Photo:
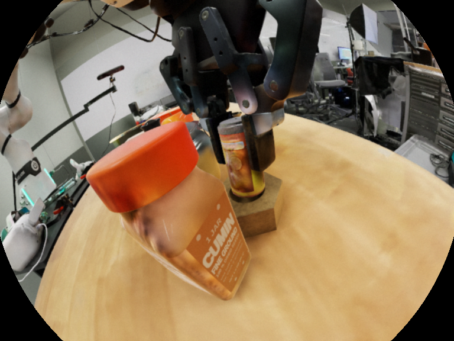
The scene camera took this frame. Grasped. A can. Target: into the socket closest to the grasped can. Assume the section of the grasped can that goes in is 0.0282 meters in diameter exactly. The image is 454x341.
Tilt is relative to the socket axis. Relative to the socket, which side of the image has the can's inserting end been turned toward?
Left
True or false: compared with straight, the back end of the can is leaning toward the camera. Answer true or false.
false
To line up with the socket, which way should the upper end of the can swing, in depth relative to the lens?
Toward the lens
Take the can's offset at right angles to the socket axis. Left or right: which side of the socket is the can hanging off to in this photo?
right
